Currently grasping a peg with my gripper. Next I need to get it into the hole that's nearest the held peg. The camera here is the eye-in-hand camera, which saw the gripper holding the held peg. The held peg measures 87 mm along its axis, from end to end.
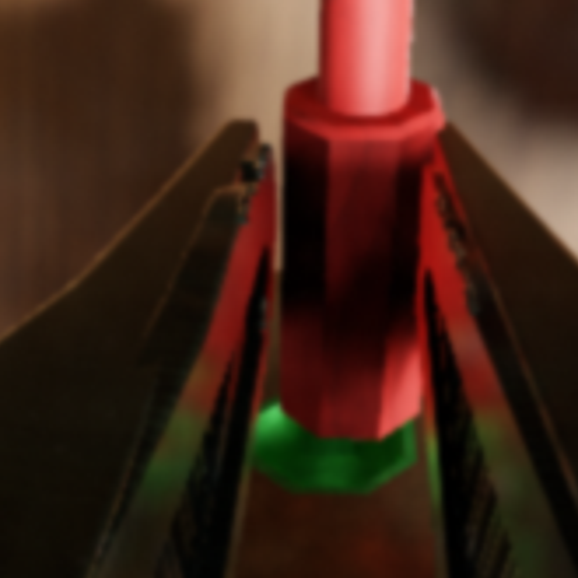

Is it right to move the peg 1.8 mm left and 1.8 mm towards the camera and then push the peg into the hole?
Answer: Not yet. That move goes the wrong way. Shift the peg 1.8 mm left and 1.8 mm away from the camera. Then slide it straight in.
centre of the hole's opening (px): (329, 437)
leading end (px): (348, 400)
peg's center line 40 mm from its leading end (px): (363, 55)
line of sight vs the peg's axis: 49°
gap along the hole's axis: 7.2 mm
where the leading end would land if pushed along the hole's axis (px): (345, 448)
